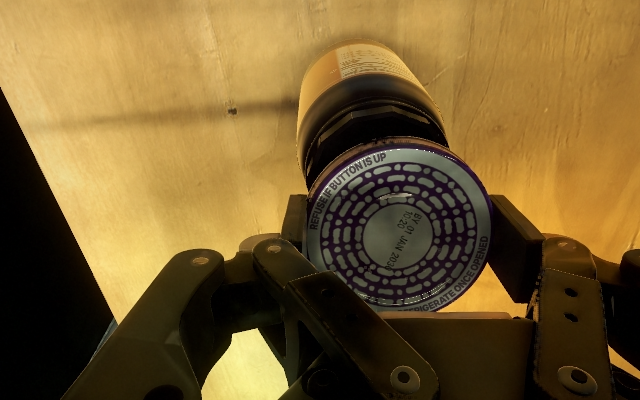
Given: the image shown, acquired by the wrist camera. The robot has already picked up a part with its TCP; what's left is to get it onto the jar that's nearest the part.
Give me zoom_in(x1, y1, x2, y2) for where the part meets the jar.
zoom_in(260, 40, 590, 370)
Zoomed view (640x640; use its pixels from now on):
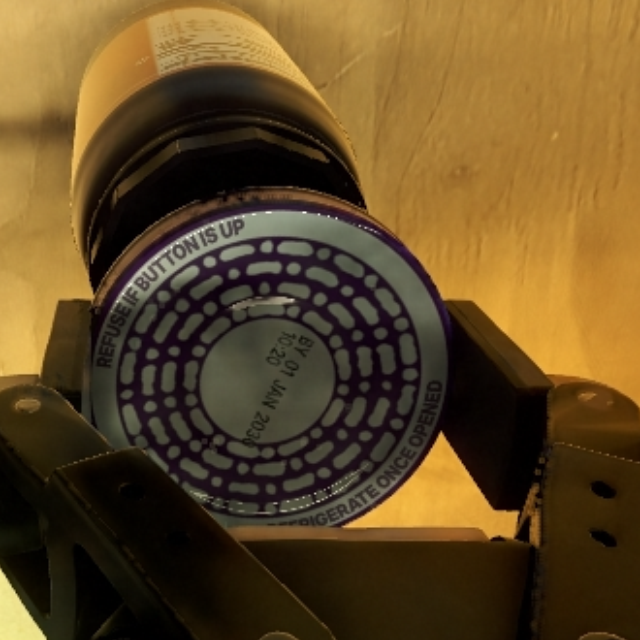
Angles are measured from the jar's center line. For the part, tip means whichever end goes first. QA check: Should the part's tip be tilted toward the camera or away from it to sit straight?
The tip should be tilted 12° toward the camera.
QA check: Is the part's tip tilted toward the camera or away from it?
The tip is tilted 12° away from the camera.
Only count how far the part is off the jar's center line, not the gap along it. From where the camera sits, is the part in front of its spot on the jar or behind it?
behind
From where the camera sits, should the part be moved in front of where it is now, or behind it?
in front
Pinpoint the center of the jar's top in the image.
[233, 275]
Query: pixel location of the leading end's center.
[259, 365]
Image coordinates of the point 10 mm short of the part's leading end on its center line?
[269, 386]
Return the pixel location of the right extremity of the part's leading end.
[438, 312]
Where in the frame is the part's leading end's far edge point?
[304, 514]
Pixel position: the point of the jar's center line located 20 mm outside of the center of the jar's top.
[247, 324]
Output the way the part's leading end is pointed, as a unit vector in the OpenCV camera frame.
[0.00, -0.31, 0.95]
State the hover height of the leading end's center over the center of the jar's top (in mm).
27
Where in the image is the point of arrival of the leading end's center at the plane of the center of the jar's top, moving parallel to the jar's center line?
[239, 294]
